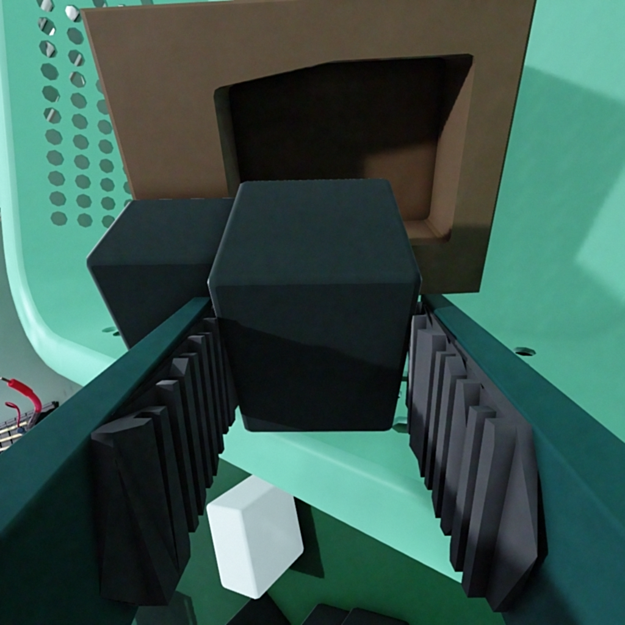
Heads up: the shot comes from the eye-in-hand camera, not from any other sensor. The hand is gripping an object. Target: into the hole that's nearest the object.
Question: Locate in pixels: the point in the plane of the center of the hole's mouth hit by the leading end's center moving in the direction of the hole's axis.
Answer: (269, 242)
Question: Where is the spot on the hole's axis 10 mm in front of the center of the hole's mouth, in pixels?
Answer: (346, 173)
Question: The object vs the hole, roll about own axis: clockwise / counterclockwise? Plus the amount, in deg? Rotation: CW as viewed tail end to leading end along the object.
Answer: clockwise, 1.2°
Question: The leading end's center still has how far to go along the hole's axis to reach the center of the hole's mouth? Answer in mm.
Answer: Unclear from nearly end-on: roughly 7 to 19 mm. A look from the side would settle it.
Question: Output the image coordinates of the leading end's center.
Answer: (266, 261)
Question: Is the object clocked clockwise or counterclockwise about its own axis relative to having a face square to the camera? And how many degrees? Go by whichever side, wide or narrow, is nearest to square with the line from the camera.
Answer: counterclockwise, 13.6°
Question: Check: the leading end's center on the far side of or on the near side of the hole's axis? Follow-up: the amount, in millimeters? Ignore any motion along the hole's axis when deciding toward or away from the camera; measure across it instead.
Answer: far side, 21.9 mm
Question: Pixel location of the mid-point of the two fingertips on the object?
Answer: (318, 353)
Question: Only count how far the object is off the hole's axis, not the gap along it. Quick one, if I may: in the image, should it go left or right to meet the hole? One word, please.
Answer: right
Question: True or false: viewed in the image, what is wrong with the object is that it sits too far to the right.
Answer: False
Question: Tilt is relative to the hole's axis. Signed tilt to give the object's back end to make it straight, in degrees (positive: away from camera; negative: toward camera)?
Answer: -10.7°
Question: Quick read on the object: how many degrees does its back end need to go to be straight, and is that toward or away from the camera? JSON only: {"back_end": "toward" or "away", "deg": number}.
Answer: {"back_end": "toward", "deg": 10.7}
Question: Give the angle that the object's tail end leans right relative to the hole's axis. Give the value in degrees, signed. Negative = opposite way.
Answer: -1.5
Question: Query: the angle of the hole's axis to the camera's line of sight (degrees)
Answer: 11.9°
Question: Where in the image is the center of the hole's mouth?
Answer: (343, 165)
